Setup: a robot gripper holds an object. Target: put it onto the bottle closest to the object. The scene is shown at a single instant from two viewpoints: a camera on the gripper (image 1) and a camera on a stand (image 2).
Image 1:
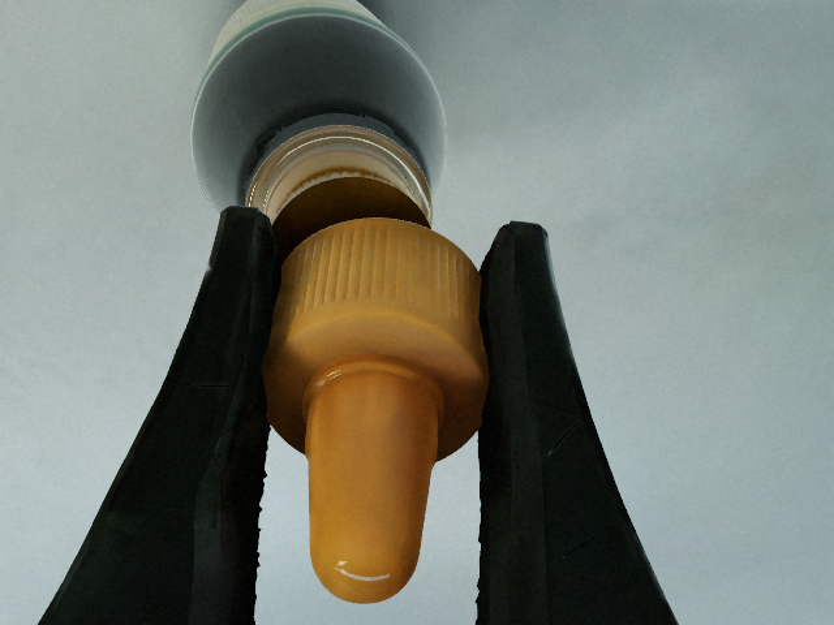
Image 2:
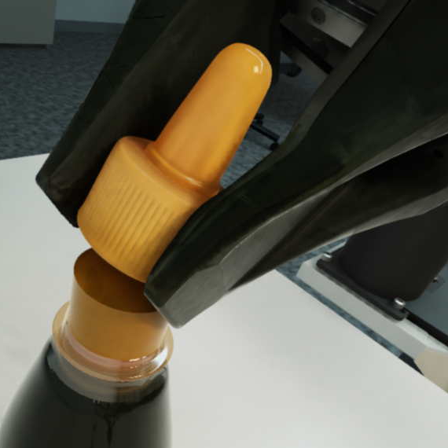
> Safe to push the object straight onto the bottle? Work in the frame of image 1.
Not yet. Swing the object's rear end 12° right and 12° closer to the camera, pivoting on its leading end. Shift the object 2.3 mm left and 6.1 mm closer to the camera. Then slide it straight on.
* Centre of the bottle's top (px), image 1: [351, 260]
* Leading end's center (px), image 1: [380, 305]
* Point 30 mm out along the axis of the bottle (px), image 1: [376, 358]
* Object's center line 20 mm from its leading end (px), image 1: [374, 405]
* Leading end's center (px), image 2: [136, 244]
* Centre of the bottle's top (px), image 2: [128, 275]
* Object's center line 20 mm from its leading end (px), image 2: [181, 171]
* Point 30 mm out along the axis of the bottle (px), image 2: [159, 151]
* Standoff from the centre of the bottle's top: 4.5 mm
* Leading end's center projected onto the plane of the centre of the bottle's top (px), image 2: [132, 259]
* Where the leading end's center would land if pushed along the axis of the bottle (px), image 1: [376, 292]
